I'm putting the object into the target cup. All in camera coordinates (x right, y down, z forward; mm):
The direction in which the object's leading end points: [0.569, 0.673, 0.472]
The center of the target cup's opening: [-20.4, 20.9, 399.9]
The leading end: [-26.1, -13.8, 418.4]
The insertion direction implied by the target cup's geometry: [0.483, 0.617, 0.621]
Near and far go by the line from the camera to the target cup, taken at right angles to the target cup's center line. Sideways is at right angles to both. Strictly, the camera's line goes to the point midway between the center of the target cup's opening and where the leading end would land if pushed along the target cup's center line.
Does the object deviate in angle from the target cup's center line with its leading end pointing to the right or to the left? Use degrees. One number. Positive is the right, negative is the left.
1
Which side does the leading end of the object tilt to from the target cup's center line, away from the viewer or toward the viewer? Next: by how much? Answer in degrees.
10° toward
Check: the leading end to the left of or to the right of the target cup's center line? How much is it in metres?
0.0189 m right
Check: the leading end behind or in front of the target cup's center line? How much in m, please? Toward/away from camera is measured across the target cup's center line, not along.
0.0325 m behind
